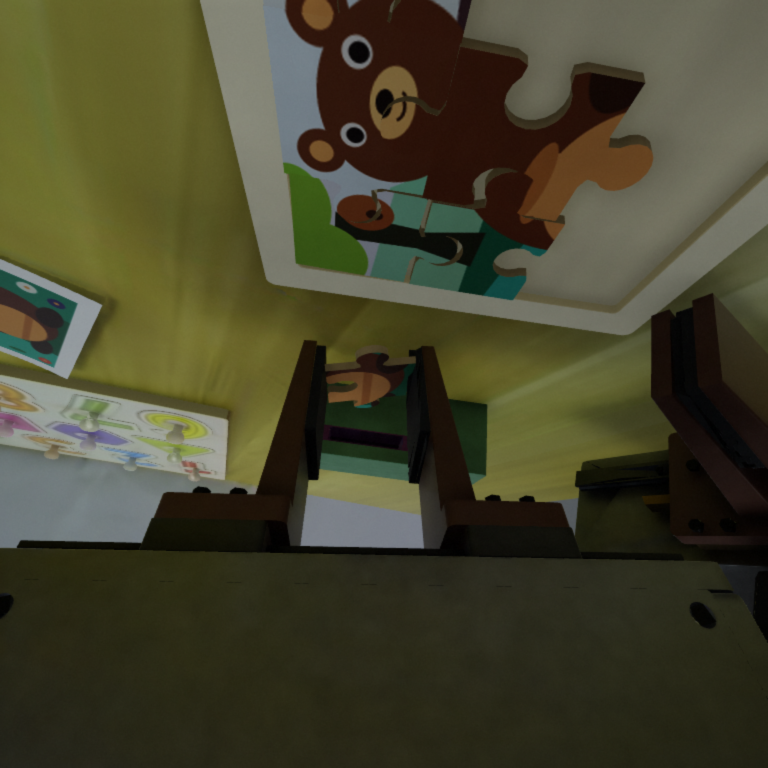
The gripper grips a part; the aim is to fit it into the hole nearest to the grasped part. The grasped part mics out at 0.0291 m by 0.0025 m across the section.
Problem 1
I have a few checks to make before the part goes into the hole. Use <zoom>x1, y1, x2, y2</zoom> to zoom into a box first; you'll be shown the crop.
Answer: <zoom>280, 300, 430, 450</zoom>
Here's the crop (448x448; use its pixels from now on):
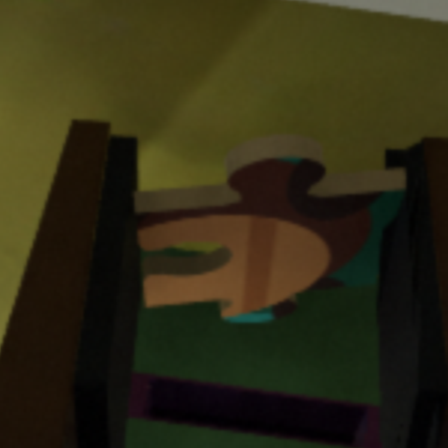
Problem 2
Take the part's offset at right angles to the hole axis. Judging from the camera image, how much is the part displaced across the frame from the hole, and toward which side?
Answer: 2.8 mm toward the left
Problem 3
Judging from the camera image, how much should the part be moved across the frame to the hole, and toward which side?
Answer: 2.8 mm toward the right
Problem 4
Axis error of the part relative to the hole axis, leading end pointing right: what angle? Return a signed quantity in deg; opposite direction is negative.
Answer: 1
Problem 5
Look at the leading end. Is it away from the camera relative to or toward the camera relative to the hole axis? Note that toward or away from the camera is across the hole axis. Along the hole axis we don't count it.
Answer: Away
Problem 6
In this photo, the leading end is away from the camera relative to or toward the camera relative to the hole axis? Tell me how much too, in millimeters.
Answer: Away, 7.2 mm
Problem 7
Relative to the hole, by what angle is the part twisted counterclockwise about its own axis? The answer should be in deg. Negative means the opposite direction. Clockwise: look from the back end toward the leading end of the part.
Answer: 14
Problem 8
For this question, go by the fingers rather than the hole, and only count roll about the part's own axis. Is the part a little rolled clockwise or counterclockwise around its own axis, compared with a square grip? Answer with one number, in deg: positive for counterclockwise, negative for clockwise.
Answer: 9
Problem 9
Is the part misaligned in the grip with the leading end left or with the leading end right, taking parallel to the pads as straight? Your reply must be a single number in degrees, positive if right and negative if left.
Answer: 0
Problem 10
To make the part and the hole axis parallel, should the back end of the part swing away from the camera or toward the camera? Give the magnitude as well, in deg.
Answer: Away, 1°
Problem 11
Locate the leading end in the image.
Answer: x=256, y=313
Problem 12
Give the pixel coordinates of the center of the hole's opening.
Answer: x=257, y=411
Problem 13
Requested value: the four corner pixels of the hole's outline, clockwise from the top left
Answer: x=150, y=377, x=368, y=407, x=364, y=446, x=143, y=415
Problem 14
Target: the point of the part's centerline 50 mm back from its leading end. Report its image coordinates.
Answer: x=277, y=145
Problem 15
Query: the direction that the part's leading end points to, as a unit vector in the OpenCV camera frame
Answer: [-0.08, 0.38, 0.92]
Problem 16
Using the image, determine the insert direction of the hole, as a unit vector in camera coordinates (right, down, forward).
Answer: [-0.10, 0.39, 0.91]
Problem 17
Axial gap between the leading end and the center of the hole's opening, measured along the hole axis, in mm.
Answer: 20.7 mm
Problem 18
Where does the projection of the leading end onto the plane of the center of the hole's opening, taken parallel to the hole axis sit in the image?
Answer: x=247, y=362
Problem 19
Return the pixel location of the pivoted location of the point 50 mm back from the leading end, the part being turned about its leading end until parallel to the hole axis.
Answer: x=288, y=137
